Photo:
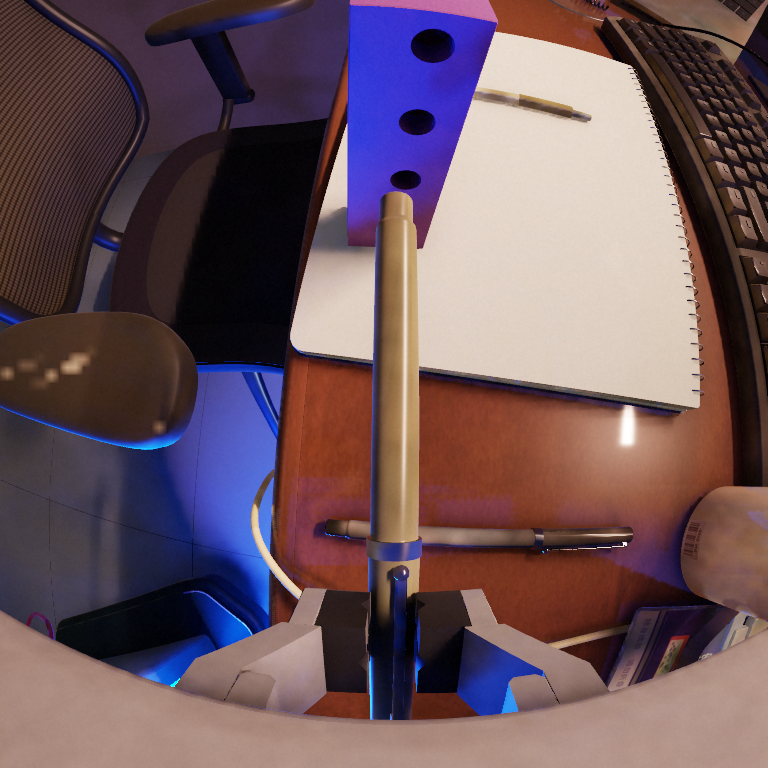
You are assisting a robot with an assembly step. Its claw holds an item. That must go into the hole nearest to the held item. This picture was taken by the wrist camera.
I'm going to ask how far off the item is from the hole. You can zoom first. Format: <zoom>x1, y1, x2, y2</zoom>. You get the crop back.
<zoom>240, 20, 520, 300</zoom>
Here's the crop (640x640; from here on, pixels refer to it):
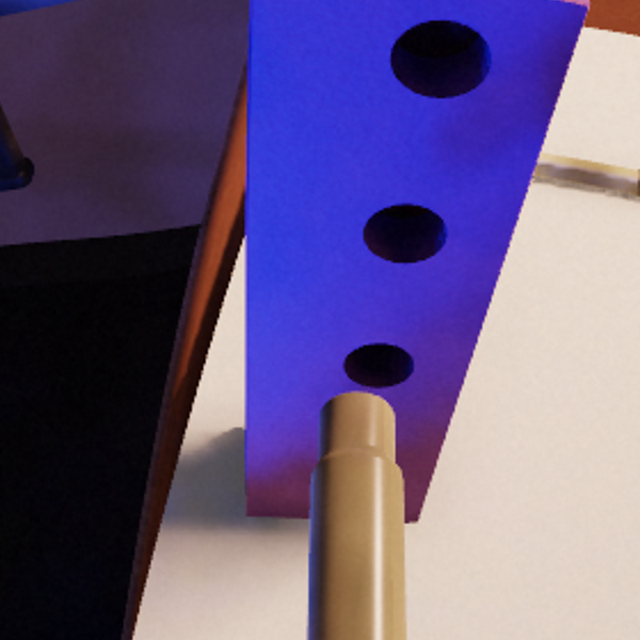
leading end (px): (356, 412)
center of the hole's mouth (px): (405, 234)
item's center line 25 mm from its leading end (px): (356, 592)
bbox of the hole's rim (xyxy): [362, 203, 447, 263]
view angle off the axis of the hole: 40.7°
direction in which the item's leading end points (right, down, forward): [0.01, -0.98, 0.20]
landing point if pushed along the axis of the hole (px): (354, 235)
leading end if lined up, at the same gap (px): (415, 411)
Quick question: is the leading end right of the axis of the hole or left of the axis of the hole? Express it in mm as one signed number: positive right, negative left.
-7
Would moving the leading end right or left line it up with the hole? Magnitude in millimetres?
right, 7 mm
